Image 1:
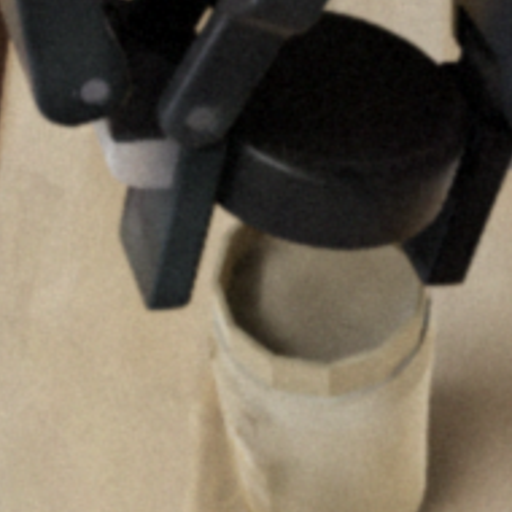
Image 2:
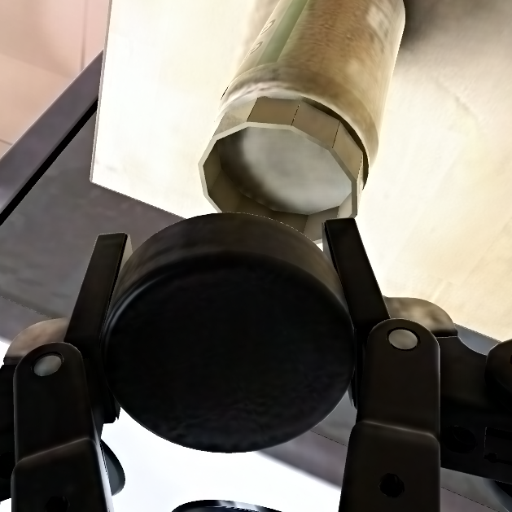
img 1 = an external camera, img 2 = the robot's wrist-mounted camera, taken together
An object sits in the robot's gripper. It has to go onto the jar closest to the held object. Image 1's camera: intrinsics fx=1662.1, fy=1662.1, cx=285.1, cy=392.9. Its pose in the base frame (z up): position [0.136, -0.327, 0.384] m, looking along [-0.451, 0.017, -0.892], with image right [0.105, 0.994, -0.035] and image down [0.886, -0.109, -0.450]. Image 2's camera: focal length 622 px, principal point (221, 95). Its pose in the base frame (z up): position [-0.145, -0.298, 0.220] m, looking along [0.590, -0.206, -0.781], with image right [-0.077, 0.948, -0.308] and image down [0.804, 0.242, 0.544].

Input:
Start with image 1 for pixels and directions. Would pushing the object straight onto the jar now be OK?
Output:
No. Tilt the object's rear end 14 degrees to the left and 18 degrees nearer to the camera, pivoting on its leading end. Then guide it straight on.
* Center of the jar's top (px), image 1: (320, 274)
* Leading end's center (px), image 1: (313, 158)
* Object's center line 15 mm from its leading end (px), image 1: (332, 89)
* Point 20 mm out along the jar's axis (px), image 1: (318, 219)
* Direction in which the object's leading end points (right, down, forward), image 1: [-0.21, 0.69, 0.70]
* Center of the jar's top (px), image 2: (275, 189)
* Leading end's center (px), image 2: (228, 309)
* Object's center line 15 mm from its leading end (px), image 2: (228, 363)
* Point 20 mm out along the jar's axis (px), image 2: (254, 245)
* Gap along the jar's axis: 39.1 mm
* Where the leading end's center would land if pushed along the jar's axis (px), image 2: (273, 187)
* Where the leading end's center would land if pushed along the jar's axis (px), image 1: (317, 272)
